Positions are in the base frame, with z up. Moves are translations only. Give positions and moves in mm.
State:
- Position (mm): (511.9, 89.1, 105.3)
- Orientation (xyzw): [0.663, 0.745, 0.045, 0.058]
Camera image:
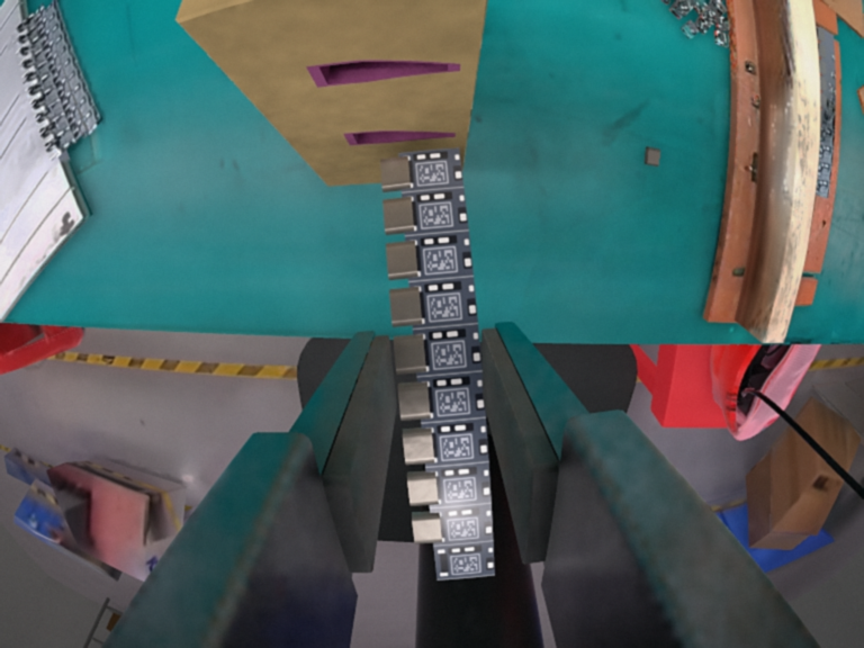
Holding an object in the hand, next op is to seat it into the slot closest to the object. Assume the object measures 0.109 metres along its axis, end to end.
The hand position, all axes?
(511.9, 89.1, 105.3)
